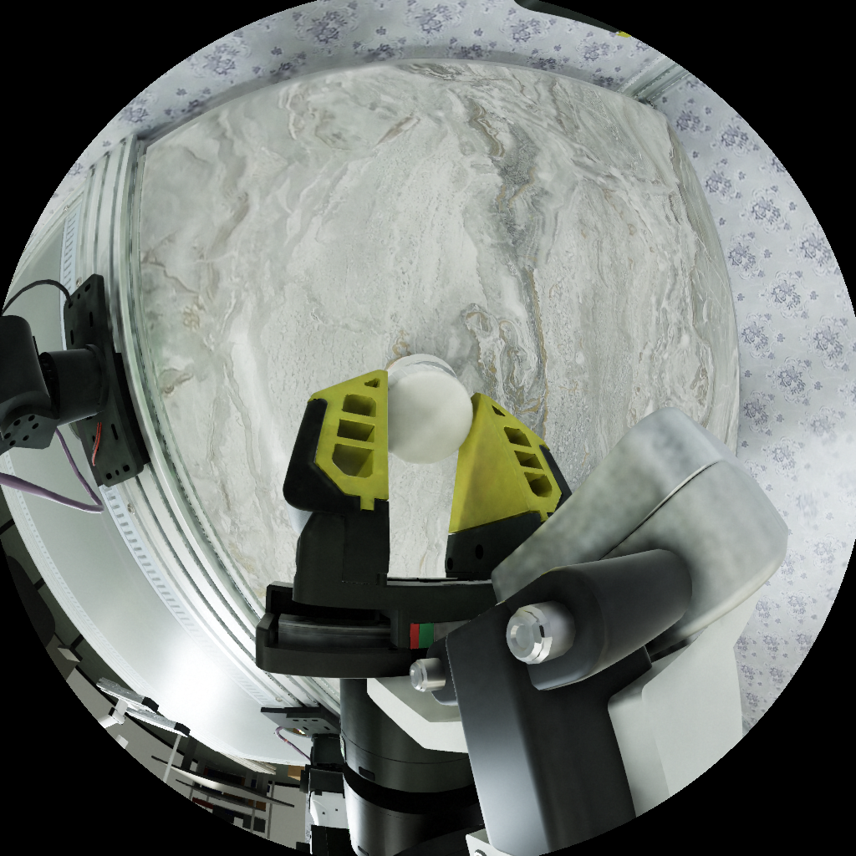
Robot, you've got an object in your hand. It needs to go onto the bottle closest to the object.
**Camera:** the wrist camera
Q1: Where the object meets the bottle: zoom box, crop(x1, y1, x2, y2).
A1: crop(320, 350, 490, 520)
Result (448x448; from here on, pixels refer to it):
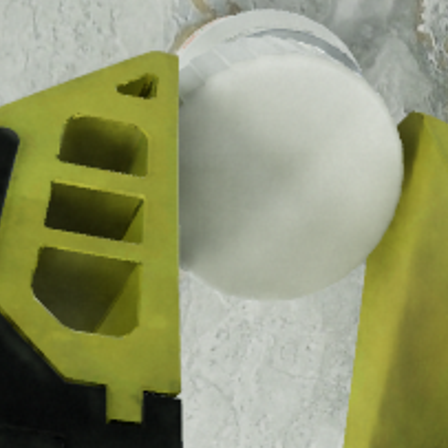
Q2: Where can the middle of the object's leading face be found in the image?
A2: (259, 156)
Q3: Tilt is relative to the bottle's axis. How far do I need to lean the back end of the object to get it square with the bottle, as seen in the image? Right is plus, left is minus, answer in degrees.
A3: -7.3°
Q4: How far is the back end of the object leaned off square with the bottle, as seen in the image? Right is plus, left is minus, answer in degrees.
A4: 7.3°
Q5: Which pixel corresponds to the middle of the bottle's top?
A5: (282, 125)
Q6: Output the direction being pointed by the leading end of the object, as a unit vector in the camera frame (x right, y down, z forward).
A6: [-0.27, -0.34, 0.90]
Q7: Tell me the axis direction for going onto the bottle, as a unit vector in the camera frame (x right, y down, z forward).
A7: [-0.14, -0.22, 0.97]
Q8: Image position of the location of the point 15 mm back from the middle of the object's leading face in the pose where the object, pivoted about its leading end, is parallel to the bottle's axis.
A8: (270, 172)
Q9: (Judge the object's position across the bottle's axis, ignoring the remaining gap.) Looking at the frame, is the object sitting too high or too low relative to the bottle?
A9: Too low
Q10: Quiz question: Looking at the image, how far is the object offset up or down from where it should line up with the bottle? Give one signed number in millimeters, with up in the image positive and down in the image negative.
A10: -4 mm
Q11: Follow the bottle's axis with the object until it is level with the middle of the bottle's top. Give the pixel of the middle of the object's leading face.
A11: (252, 147)
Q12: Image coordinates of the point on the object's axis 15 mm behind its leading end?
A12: (282, 184)
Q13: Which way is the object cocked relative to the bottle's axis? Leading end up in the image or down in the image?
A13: up
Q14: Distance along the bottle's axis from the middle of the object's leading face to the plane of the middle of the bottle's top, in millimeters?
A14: Can't tell exactly from nearly end-on: probably 8 to 24 mm. A look from the side would help.
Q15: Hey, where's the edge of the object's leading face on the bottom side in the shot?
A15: (256, 268)
